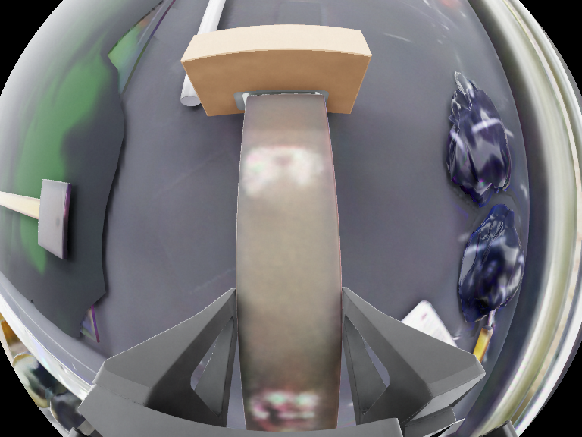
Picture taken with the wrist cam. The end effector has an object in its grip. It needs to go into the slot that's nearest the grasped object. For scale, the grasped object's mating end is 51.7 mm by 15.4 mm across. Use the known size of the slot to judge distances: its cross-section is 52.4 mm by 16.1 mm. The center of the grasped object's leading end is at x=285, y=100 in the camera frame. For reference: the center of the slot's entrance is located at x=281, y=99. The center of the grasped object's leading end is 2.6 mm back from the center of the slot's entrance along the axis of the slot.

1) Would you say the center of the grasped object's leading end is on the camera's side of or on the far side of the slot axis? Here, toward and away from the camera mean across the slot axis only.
Camera's side
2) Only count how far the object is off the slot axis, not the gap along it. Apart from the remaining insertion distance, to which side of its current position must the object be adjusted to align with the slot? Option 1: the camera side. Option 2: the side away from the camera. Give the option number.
2
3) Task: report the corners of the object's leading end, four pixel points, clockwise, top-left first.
x=246, y=94, x=324, y=93, x=321, y=107, x=249, y=108
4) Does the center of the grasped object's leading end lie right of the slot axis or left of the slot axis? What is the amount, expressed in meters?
Right, 0.0030 m
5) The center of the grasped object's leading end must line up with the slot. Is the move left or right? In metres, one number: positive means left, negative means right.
0.0030
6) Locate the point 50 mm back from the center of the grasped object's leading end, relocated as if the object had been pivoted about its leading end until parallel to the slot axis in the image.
x=285, y=163
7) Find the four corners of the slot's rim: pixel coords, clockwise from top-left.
x=242, y=93, x=320, y=92, x=317, y=107, x=245, y=108
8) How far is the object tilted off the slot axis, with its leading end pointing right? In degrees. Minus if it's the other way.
-0.7
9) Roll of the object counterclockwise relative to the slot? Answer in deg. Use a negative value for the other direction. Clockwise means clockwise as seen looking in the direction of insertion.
-0.4
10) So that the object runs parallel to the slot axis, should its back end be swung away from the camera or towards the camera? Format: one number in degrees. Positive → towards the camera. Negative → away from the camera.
-1.0
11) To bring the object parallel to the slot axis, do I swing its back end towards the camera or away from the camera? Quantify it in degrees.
Away, 1.0 deg
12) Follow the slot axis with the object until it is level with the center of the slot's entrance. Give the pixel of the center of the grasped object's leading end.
x=285, y=97
